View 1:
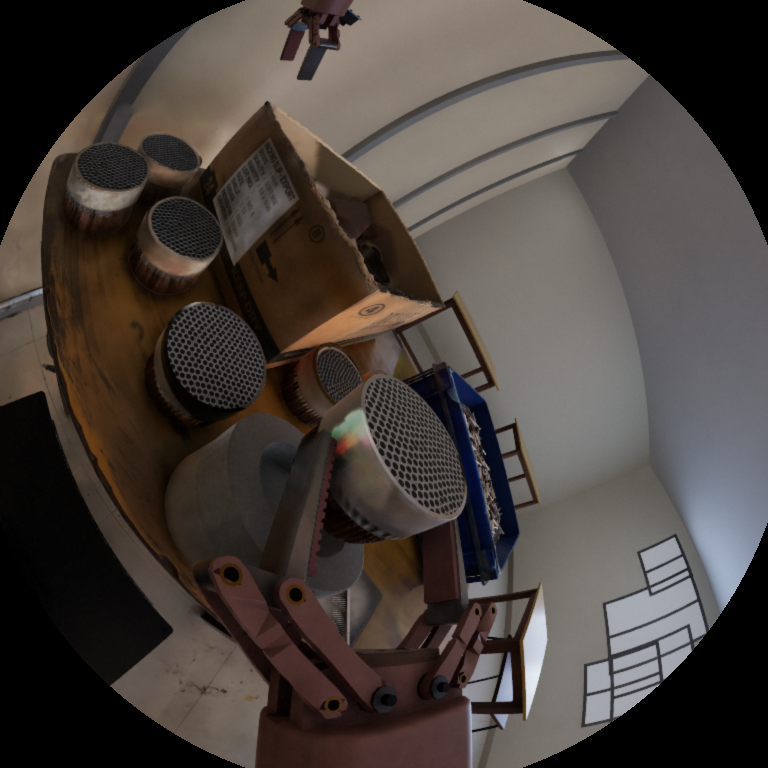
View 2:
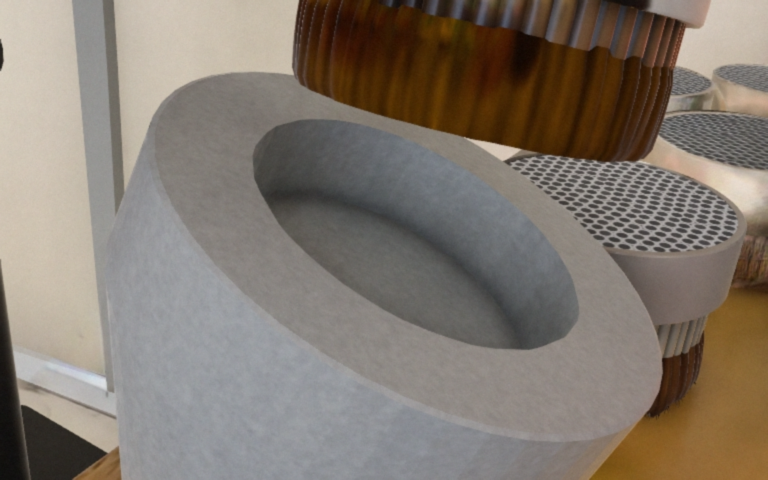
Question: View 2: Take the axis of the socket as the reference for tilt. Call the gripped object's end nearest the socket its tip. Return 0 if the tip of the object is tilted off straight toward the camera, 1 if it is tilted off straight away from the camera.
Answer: 0

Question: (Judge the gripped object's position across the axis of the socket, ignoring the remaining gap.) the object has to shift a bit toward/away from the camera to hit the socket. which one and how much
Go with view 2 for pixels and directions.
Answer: away, 3 mm

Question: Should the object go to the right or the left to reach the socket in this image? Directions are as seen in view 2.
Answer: The right

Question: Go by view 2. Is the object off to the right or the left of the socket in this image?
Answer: The left

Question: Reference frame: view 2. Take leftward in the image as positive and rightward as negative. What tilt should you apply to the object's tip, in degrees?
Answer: 16°

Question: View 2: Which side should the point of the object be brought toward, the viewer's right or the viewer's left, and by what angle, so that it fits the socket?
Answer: The viewer's left, 16°
